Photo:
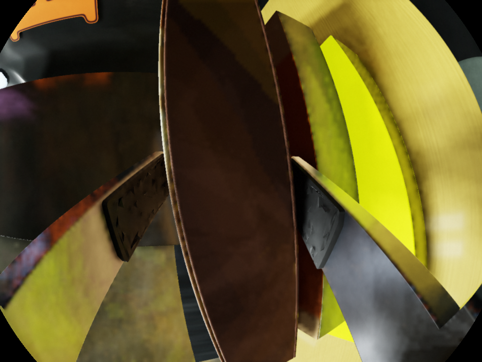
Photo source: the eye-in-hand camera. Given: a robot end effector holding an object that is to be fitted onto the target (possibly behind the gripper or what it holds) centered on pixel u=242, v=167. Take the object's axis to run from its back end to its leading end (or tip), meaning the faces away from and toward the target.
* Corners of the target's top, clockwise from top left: (276, 9), (317, 341), (220, 271), (213, 102)
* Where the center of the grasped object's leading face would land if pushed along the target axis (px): (253, 140)
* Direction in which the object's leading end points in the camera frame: [0.92, -0.16, 0.36]
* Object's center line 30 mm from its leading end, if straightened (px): (178, 133)

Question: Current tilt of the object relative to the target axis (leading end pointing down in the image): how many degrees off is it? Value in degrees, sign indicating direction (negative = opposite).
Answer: -10

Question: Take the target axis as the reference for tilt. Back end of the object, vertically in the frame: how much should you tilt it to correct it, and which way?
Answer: 10°, up
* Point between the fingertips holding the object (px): (226, 176)

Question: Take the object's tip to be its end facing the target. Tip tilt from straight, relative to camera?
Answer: 2° toward the camera.

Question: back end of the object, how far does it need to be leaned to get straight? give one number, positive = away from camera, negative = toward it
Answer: -2°
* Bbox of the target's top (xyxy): [213, 9, 317, 341]

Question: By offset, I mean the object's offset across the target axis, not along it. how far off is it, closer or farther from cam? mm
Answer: closer, 16.3 mm

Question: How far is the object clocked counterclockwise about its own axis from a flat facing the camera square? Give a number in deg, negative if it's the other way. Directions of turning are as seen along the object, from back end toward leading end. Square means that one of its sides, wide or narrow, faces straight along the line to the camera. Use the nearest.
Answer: 9
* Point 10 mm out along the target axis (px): (232, 166)
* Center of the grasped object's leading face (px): (218, 136)
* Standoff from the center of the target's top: 30.0 mm

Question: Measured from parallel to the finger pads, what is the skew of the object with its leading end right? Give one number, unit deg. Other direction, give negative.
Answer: 69

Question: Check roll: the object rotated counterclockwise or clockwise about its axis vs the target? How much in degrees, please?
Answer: Clockwise, 11°

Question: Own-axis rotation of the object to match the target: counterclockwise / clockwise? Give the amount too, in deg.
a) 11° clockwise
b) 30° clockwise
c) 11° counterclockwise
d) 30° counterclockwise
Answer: c
